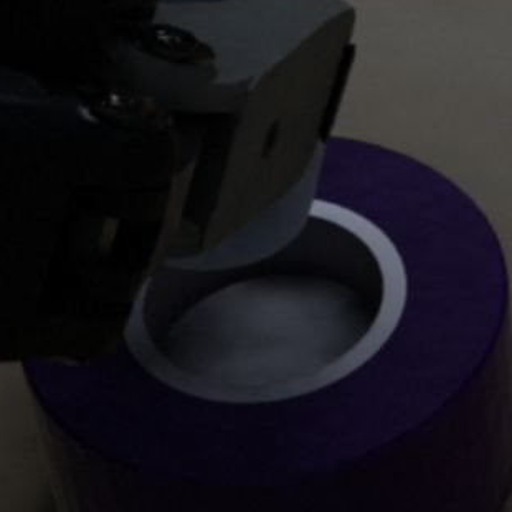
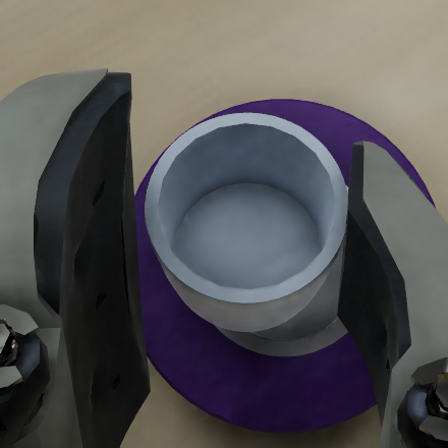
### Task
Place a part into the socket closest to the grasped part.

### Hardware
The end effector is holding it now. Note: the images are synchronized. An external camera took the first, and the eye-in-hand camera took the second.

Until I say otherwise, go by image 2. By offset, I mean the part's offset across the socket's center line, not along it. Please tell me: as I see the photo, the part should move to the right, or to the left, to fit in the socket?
To the right
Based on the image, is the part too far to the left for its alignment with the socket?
Yes
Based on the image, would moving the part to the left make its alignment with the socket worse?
Yes
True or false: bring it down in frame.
False
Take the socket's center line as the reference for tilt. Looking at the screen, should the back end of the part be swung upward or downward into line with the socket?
downward
